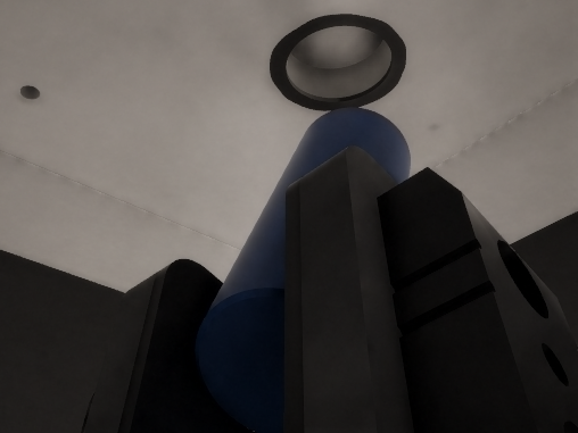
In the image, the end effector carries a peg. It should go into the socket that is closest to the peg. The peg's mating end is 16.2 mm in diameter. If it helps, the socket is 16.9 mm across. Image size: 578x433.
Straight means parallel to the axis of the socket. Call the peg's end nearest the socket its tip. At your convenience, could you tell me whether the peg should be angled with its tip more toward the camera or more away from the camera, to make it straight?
Toward
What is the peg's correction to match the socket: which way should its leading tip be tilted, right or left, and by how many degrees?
Left, 10.0 degrees
